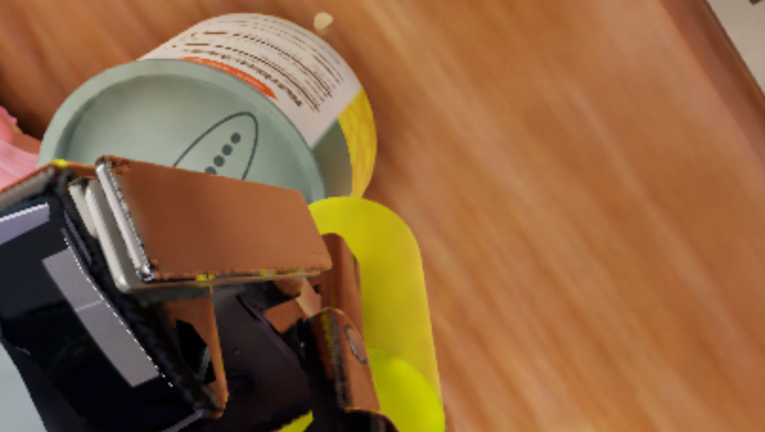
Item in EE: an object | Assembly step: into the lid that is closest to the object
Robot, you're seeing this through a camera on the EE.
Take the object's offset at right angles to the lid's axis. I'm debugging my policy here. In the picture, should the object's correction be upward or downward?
Upward
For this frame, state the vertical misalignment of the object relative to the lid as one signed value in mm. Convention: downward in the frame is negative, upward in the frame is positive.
-1.2 mm
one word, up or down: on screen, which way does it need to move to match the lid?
up
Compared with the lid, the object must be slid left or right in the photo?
Left
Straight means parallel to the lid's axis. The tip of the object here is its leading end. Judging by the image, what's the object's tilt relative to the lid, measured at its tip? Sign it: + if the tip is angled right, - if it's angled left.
-13.6°
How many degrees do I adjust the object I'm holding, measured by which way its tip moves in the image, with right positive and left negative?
13.6°
